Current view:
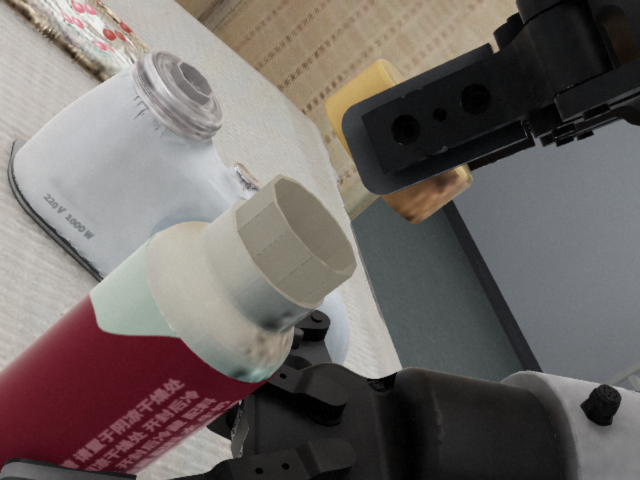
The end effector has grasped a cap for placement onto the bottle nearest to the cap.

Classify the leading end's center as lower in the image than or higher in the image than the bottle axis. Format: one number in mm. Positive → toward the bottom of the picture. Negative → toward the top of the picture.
-3.3
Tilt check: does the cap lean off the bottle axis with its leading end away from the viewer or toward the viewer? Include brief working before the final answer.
Leading end at (372, 162)
10 mm back along its center line: (402, 139)
If it were straight, that would be at (401, 138)
The difference has a component of 0.4 px away from the viewer
At about 0.74 px/mm, that's 0.4 / 0.74 = 0.5 mm
Its tail end leans asin(0.5 / 10) = 3° that way, so its leading end points toward the viewer
So: Toward
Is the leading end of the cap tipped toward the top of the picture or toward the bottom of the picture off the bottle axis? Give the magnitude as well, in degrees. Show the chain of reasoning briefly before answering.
Leading end at (372, 162)
10 mm back along its center line: (402, 139)
If it were straight, that would be at (401, 138)
The difference has a component of 1.6 px toward the bottom of the picture
At about 3.84 px/mm, that's 1.6 / 3.84 = 0.4 mm
Its tail end leans asin(0.4 / 10) = 2° that way, so its leading end points toward the top of the picture
So: Up, 2°
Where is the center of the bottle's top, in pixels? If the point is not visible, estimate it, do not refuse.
(315, 224)
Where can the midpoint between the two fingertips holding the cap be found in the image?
(399, 150)
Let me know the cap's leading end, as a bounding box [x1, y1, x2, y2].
[323, 100, 418, 225]
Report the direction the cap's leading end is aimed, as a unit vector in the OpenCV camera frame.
[-0.77, 0.57, 0.29]
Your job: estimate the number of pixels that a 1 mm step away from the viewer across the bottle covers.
1.2
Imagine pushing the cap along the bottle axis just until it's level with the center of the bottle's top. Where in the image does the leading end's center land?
(308, 215)
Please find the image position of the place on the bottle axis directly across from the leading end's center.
(380, 172)
